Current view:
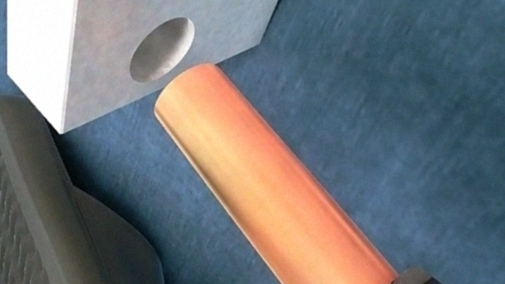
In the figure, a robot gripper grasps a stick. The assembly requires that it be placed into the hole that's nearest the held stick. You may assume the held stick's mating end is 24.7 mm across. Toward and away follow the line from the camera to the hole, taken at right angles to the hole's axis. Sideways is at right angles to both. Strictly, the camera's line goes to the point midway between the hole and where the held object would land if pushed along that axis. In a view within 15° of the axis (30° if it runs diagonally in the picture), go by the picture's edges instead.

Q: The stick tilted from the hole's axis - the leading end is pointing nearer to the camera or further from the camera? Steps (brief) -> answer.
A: If it were straight, the stick would be seen about 65° from end-on
It's seen about 63° from end-on
Its tail end leans 65 - 63 = 2° nearer to the camera, so its leading end points further from the camera
=> further
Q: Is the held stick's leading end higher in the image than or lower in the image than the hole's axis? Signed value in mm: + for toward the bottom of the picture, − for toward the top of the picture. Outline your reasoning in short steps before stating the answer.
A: Leading end at (187, 91), hole at (163, 50)
Gap along the axis ≈ 14.1 mm
Pushed straight in, it lands at (158, 63)
Its miss has a component of 12.3 px toward the bottom of the picture
Scale that way ≈ 3.19 px/mm
Offset = 12.3 / 3.19 = 3.9 mm
=> 3.9
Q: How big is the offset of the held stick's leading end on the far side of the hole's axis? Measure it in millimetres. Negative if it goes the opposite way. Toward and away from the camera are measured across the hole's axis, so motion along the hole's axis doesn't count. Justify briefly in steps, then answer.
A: Leading end at (187, 91), hole at (163, 50)
Gap along the axis ≈ 14.1 mm
Pushed straight in, it lands at (158, 63)
Its miss has a component of 4.9 px further from the camera
Scale that way ≈ 1.58 px/mm
Offset = 4.9 / 1.58 = 3.1 mm
=> 3.1
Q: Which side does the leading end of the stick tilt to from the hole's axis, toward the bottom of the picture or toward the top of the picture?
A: up
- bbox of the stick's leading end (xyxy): [153, 62, 219, 119]
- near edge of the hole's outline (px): (147, 35)
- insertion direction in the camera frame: [-0.70, -0.65, 0.31]
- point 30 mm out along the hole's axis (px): (228, 113)
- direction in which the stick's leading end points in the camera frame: [-0.61, -0.70, 0.36]
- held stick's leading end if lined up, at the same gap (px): (193, 79)
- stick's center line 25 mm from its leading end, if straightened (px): (242, 145)
